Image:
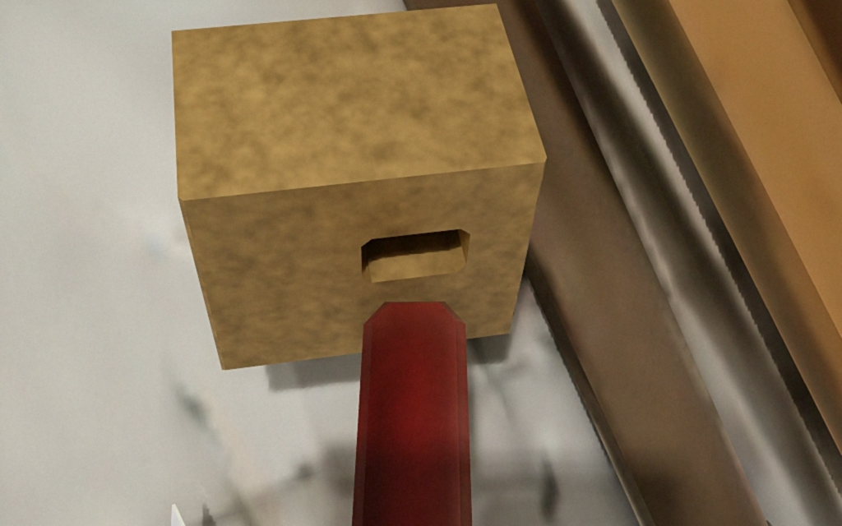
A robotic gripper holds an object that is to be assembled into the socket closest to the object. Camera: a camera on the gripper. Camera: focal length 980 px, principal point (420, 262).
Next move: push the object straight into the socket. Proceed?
No. Swing the object's rear end 9.7° right and 8.9° farther from the camera, pivoting on its leading end. Roll it 2.5° clockwise, as seen from its rear end. Move the object 2.4 mm right and 13.8 mm closer to the camera. Then slide it straight in.
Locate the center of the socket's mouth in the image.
(415, 256)
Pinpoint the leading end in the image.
(415, 316)
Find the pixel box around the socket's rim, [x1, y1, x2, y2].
[361, 227, 471, 283]
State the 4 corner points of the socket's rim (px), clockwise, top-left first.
(361, 240), (471, 227), (465, 271), (361, 283)
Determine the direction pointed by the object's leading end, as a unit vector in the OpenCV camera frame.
[0.01, -0.73, 0.68]
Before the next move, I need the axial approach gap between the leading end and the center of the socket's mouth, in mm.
5.6 mm
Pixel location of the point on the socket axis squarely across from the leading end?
(419, 278)
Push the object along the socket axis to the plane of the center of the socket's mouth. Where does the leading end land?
(411, 295)
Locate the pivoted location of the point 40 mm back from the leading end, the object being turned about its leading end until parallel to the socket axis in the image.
(451, 495)
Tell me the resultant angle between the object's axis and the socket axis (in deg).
13.1°
